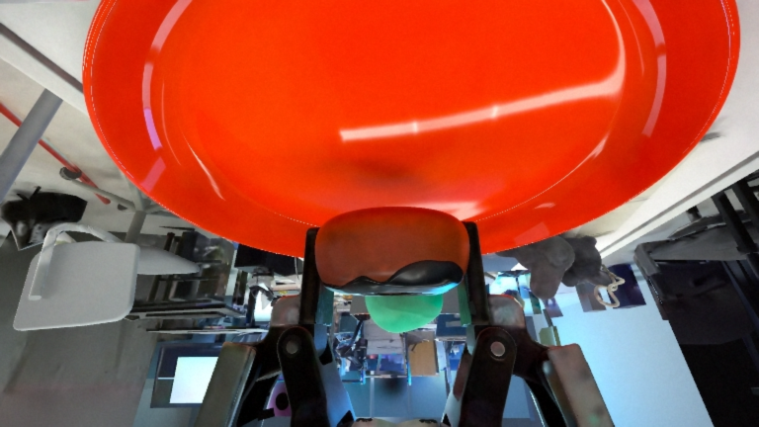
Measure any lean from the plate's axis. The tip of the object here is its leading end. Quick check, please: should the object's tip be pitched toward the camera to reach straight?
No
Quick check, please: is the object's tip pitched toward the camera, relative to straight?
Yes
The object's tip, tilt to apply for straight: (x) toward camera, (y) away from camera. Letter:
y
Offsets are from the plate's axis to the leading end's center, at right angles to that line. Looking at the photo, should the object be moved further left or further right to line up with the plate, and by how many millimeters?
Further right, 2 mm
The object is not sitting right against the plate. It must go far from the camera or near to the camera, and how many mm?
Near to the camera, by 8 mm.
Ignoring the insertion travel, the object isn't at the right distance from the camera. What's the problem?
It's too far from the camera.
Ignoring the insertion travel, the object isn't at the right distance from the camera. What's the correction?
Bring it closer to the camera.
